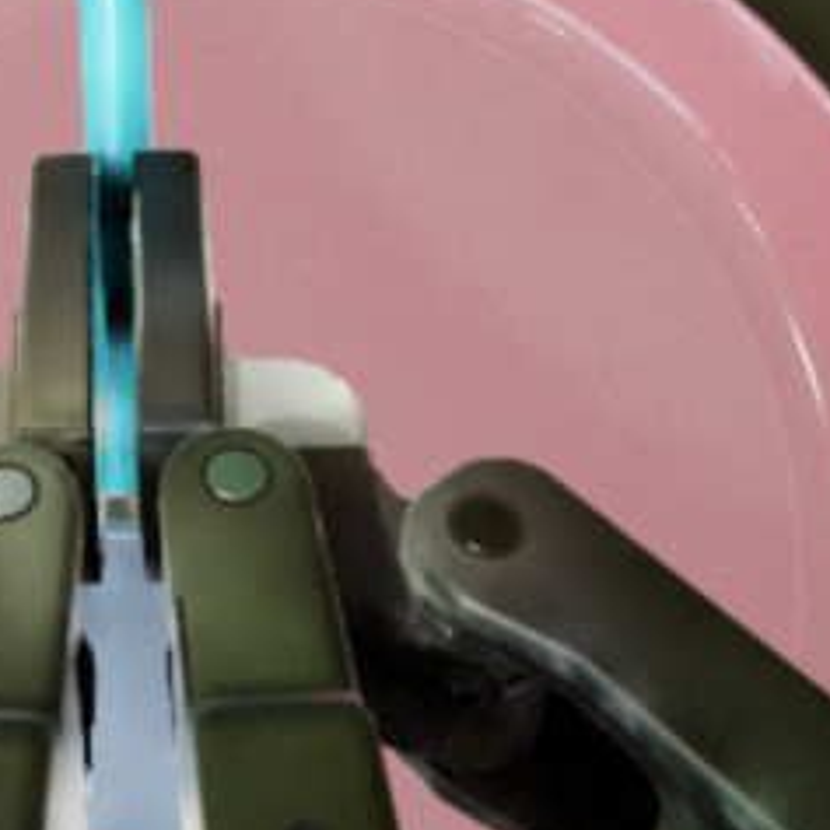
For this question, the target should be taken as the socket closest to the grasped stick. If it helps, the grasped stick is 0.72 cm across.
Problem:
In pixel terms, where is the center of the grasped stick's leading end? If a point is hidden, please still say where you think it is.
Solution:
x=131, y=480
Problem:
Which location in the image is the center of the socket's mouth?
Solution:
x=130, y=507
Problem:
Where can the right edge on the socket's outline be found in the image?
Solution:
x=165, y=506
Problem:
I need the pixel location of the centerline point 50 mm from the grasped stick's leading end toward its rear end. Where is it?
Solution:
x=115, y=56
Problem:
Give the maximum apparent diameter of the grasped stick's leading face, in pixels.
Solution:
63 px
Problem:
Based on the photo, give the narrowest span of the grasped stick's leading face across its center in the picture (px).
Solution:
35 px
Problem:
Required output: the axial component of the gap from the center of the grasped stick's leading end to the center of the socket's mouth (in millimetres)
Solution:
2 mm
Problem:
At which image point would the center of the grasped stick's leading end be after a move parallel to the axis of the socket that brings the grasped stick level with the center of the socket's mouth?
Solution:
x=131, y=498
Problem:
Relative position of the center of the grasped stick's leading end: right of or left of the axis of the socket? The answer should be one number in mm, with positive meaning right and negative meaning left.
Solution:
0
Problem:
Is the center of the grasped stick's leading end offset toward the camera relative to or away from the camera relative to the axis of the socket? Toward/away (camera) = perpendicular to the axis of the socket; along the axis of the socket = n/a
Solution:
Away
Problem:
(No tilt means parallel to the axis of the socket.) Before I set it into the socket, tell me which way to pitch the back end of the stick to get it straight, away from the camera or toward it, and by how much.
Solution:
Away from the camera by 13°
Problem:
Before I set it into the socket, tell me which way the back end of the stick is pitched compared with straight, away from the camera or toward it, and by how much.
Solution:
Toward the camera by 13°
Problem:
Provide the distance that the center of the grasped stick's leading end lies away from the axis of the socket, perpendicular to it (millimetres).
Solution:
3 mm
